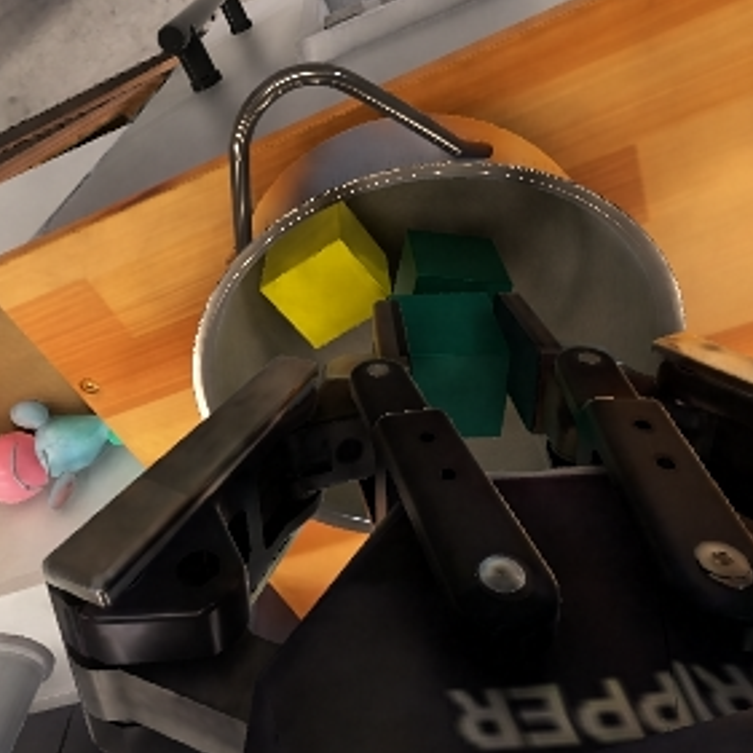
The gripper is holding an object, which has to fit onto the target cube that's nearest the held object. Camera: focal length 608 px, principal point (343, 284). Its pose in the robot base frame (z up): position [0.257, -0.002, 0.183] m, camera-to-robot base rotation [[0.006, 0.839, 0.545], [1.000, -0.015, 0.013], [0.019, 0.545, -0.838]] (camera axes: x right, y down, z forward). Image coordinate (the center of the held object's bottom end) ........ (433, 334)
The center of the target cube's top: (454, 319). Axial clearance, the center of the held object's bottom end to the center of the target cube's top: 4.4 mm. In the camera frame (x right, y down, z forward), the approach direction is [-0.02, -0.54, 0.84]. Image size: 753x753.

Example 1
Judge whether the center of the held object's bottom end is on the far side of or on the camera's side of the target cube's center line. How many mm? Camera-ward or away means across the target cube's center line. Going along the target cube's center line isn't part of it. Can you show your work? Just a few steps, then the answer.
Leading end at (433, 334), target cube at (454, 319)
Gap along the axis ≈ 4.4 mm
Pushed straight on, it lands at (431, 325)
Its miss has a component of 0.1 px away from the camera
Scale that way ≈ 2.57 px/mm
Offset = 0.1 / 2.57 = 0.0 mm
So: 0.0 mm
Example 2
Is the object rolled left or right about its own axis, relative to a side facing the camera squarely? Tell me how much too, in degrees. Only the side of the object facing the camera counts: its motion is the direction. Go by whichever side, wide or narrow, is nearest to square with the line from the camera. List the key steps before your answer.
Across its leading end, its midline runs from (385, 336) to (481, 332)
Square to the camera, that would run from (387, 347) to (481, 321)
So it's rolled about 17° right
So: 17 degrees right
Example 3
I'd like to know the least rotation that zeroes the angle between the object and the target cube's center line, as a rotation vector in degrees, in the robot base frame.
[1, 2, 0]
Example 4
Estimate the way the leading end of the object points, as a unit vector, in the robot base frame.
[0.04, -0.02, -1.00]
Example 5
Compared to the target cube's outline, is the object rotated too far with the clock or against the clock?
against
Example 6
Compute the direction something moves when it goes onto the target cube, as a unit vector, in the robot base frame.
[0.00, 0.00, -1.00]
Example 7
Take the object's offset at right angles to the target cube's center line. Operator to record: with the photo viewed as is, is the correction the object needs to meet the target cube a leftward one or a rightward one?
Rightward
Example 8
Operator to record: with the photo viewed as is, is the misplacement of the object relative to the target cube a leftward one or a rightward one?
Leftward
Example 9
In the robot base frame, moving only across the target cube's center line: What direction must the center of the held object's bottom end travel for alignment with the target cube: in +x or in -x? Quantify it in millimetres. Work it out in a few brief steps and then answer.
Move right ≈ 7.3 mm, along [-0.28, 0.96, 0.00]
Move away from the camera ≈ 0.0 mm, along [0.96, 0.28, 0.00]
x: 7.3 × -0.28 + 0.0 × 0.96 = -2.0 mm
So: 2.0 mm -x
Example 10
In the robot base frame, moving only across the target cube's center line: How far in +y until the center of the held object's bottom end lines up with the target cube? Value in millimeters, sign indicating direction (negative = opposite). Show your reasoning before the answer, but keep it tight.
Move right ≈ 7.3 mm, along [-0.28, 0.96, 0.00]
Move away from the camera ≈ 0.0 mm, along [0.96, 0.28, 0.00]
y: 7.3 × 0.96 + 0.0 × 0.28 = 7.0 mm
So: 7.0
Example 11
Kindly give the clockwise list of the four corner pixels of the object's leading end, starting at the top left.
(386, 294), (486, 291), (477, 370), (384, 374)
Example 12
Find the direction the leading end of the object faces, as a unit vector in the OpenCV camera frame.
[-0.04, -0.51, 0.86]
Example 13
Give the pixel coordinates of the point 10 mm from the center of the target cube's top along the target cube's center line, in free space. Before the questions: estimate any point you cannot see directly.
(460, 339)
